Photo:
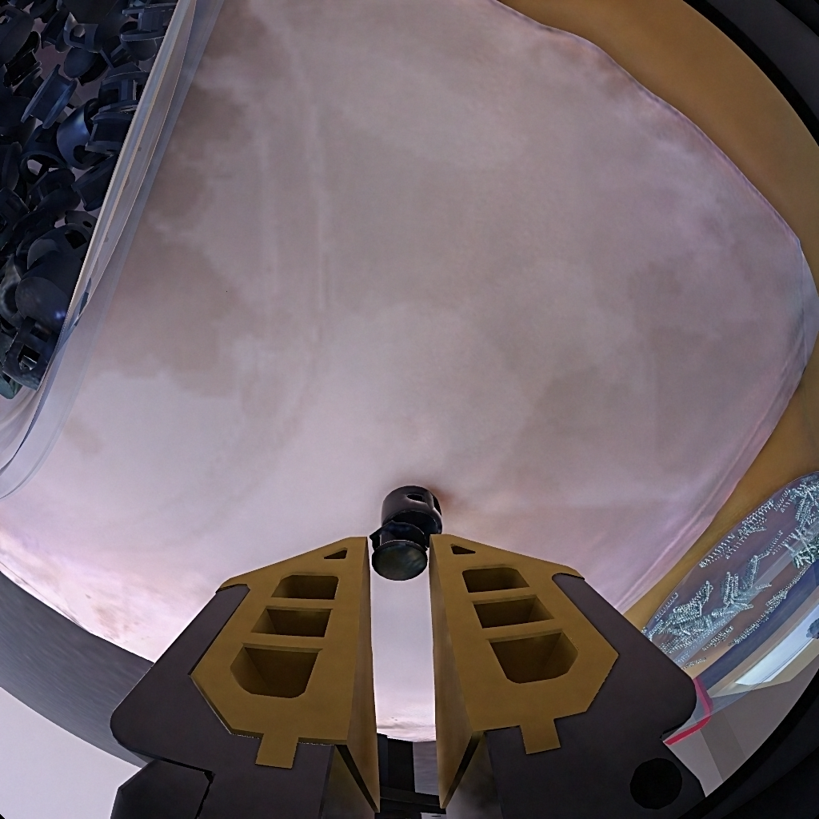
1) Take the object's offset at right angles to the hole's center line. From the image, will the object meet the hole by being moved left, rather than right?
No

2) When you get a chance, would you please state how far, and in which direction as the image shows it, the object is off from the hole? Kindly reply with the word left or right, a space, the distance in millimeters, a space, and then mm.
left 3.5 mm

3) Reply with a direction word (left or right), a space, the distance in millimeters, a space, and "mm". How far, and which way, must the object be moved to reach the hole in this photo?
right 3.5 mm

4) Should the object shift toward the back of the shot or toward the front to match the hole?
Toward the back

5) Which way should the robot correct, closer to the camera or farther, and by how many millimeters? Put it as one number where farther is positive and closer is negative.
+2.4 mm

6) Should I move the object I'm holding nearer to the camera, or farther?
I should move it farther.
